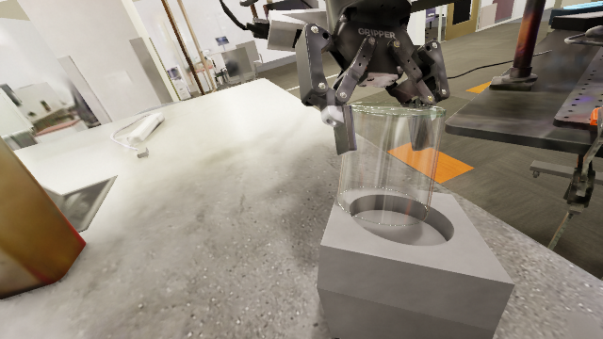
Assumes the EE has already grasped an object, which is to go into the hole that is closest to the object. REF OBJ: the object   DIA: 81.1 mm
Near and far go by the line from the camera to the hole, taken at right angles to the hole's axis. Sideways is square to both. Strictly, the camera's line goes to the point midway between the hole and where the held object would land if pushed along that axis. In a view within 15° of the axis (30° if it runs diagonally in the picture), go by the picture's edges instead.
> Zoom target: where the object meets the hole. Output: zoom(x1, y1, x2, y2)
zoom(260, 60, 490, 290)
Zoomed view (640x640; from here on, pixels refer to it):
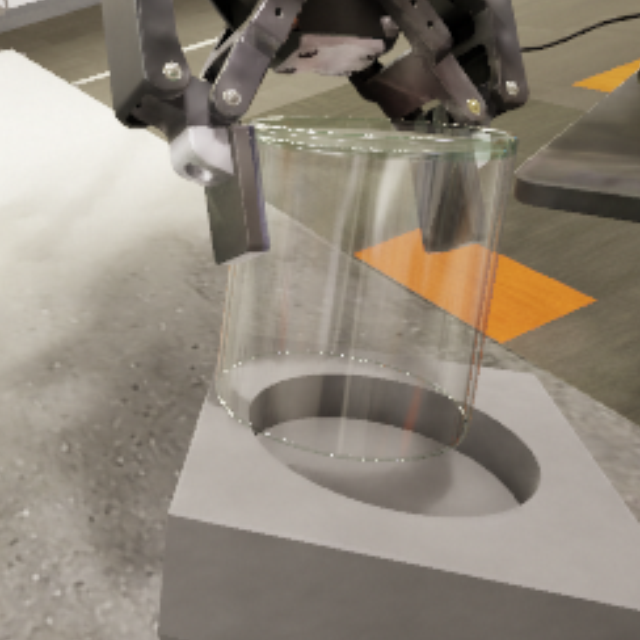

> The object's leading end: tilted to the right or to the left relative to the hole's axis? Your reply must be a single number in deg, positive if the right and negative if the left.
1

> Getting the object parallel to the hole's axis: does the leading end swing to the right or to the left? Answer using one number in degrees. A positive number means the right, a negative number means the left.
-1

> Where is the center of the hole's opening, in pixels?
(386, 432)

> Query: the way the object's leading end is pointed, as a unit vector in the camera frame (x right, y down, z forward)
[-0.03, 0.95, 0.32]

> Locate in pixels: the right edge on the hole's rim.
(540, 467)

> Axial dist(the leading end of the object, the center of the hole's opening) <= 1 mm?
Yes

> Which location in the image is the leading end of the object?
(336, 400)

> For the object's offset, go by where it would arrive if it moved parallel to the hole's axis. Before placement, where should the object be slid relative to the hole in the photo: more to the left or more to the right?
It should be slid more to the right.

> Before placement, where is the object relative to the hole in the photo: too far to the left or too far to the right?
It's too far to the left.

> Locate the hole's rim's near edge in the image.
(378, 506)

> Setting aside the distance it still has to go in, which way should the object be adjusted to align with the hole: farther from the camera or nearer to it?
Nearer

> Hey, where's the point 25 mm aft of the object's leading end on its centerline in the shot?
(346, 331)

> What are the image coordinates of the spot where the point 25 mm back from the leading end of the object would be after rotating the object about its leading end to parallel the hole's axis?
(348, 331)

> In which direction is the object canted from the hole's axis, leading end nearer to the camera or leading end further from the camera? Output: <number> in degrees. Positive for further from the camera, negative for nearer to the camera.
0

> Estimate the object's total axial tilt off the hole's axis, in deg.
1
